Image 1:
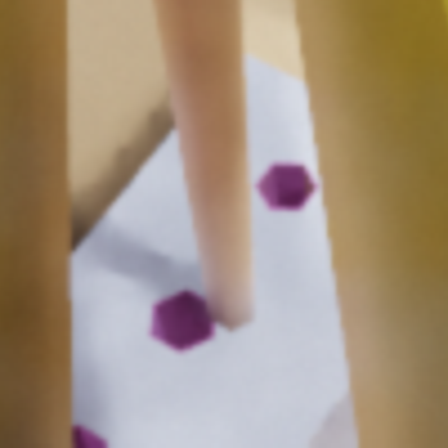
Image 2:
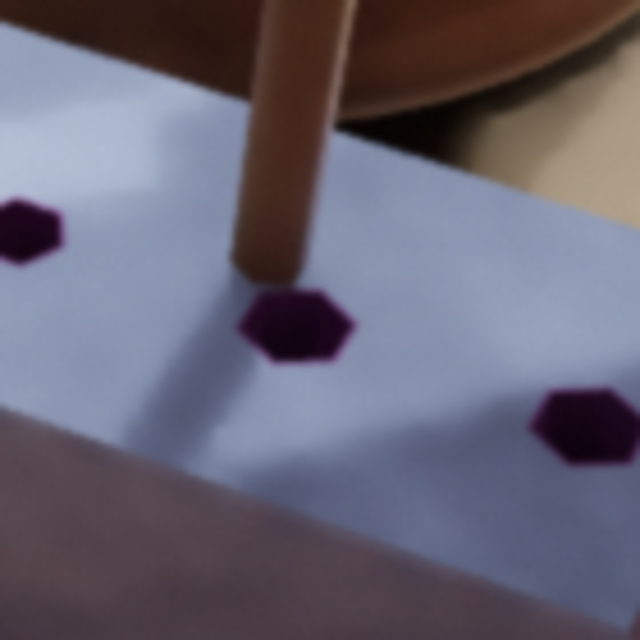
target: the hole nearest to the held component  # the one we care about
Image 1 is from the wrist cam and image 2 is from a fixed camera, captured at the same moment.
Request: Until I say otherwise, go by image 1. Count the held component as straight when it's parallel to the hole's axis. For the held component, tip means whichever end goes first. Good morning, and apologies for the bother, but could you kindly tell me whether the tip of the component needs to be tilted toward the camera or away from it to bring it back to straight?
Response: Toward
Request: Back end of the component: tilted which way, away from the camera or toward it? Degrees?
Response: Toward the camera, 5°
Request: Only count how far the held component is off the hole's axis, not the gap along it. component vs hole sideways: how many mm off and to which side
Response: 4.9 mm, right
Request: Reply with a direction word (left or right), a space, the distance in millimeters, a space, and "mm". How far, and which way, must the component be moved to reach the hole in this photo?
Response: left 4.9 mm
